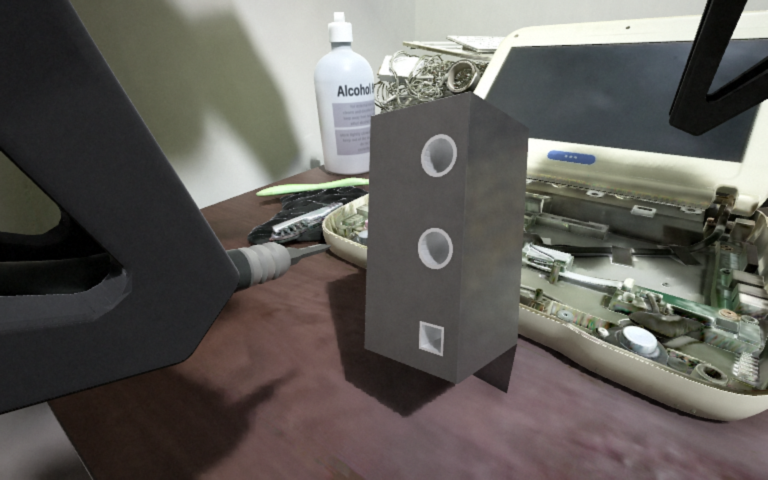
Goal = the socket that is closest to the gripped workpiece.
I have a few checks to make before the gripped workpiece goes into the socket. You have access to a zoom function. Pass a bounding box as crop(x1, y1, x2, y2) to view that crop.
crop(160, 60, 540, 440)
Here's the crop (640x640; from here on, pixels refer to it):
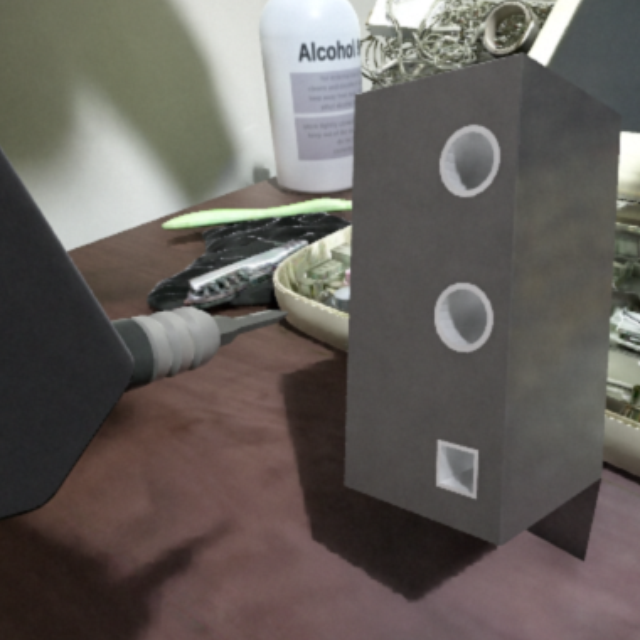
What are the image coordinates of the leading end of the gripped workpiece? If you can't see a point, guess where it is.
(286, 312)
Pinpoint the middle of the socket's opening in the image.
(462, 317)
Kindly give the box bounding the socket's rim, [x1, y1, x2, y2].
[439, 289, 487, 345]
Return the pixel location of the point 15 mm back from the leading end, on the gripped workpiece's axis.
(204, 334)
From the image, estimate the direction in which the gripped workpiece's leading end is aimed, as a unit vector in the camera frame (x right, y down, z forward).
[0.57, -0.17, 0.81]
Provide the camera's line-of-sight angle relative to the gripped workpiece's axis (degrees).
45
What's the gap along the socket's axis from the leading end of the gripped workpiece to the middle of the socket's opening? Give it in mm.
35.0 mm
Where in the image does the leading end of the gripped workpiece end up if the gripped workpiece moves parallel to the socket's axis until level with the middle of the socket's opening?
(428, 305)
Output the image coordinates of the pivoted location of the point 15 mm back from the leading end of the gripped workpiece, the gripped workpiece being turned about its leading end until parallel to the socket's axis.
(195, 317)
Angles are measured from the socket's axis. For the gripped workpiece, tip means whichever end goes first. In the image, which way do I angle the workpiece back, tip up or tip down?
Tip down
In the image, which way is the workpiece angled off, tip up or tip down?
Tip up
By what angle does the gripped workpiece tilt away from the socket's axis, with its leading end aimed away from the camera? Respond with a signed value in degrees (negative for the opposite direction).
6
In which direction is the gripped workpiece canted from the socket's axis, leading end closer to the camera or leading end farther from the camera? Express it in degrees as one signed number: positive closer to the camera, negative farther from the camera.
-6
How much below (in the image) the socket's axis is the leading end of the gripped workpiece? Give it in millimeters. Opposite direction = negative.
-2.6
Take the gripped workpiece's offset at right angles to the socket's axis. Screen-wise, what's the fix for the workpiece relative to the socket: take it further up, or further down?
Take it further down on the screen.
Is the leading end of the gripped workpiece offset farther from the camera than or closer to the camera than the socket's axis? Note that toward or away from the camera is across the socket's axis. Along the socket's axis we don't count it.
farther
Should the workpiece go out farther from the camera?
No
